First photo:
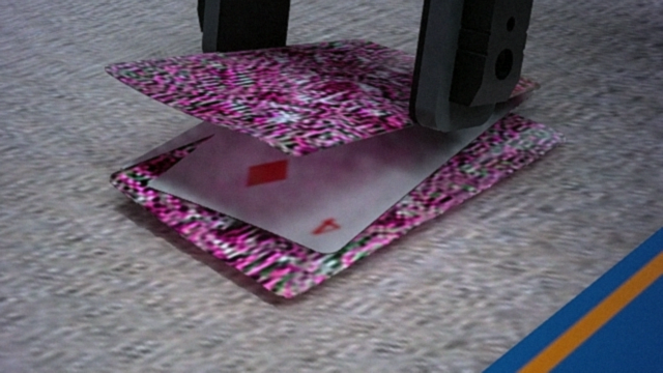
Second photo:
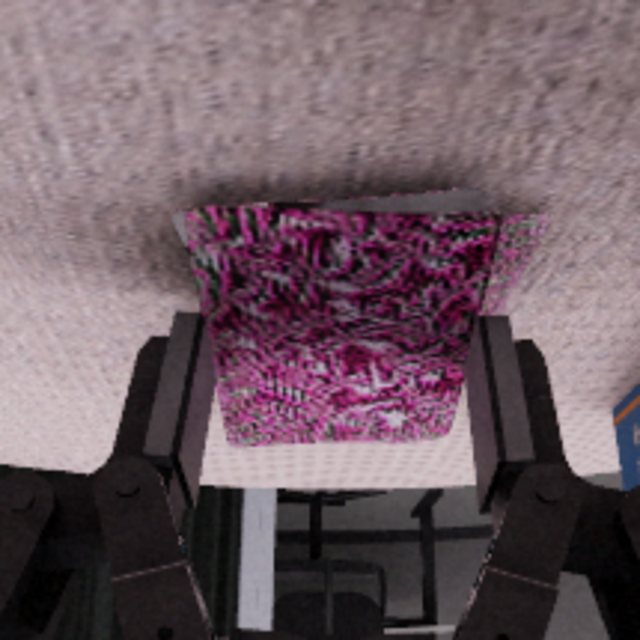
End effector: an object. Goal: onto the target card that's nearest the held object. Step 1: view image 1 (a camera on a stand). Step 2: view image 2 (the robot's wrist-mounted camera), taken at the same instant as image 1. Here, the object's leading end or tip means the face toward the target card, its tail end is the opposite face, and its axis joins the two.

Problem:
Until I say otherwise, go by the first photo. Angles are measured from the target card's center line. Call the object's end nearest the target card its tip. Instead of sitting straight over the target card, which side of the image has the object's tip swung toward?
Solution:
Left
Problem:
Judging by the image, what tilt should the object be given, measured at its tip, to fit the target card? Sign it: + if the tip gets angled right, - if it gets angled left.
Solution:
8°
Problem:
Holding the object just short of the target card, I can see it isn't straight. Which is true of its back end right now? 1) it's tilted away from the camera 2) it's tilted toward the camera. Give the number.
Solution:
1
